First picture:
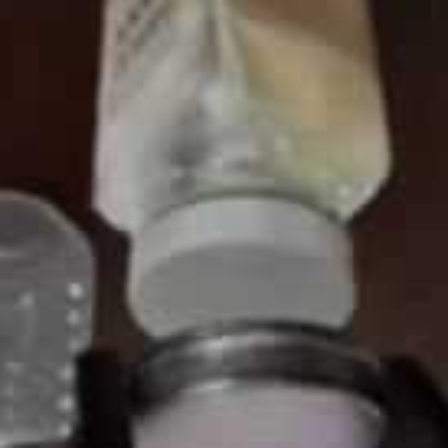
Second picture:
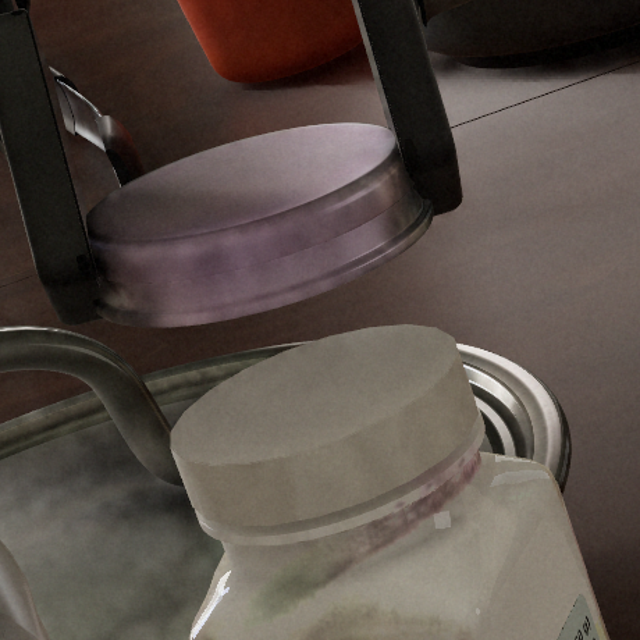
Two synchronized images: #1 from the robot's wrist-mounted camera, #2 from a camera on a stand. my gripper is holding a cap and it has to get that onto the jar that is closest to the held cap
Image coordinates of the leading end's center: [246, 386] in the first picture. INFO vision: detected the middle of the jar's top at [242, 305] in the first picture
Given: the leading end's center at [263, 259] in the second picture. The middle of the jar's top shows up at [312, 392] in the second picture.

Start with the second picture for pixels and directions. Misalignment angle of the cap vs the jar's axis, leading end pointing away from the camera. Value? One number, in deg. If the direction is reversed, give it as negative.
0
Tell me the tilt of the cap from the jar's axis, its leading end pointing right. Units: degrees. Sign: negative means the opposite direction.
-3
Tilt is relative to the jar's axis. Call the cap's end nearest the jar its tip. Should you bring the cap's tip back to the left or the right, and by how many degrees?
The right, 3°
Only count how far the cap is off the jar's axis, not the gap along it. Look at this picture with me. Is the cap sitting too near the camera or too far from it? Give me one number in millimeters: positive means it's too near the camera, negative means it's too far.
-4.4 mm
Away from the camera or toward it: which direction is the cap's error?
Away from the camera.
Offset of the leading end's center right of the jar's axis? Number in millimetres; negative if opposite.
-0.1
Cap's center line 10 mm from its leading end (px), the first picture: [250, 445]
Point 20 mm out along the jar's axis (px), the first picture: [243, 413]
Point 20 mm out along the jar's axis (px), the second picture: [261, 250]
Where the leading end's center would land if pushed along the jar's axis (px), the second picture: [307, 381]
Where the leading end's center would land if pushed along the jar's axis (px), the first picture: [245, 291]
